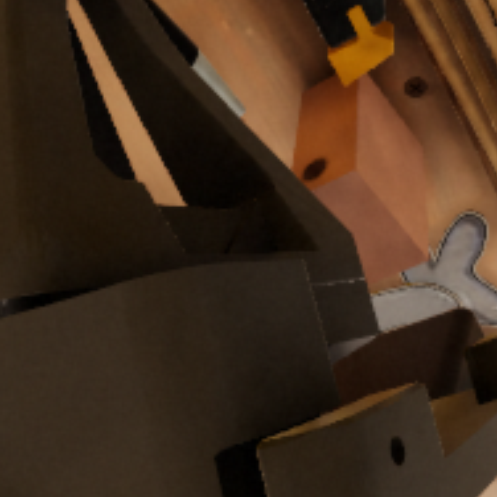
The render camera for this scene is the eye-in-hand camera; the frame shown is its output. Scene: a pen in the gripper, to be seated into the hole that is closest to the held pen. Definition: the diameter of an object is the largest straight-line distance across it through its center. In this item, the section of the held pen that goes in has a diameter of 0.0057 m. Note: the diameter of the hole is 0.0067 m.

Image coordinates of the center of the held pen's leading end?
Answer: [242, 114]
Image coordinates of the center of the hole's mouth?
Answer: [314, 169]
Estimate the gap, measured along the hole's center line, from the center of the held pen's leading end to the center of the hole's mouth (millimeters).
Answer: 25 mm
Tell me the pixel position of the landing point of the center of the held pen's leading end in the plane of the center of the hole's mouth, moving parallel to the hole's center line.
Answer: [304, 185]
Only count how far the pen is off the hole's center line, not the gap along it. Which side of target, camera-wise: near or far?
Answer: Near.
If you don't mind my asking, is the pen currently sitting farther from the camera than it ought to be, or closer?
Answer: closer
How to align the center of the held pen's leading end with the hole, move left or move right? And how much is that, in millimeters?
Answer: right, 4 mm
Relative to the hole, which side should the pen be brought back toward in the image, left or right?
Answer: Right
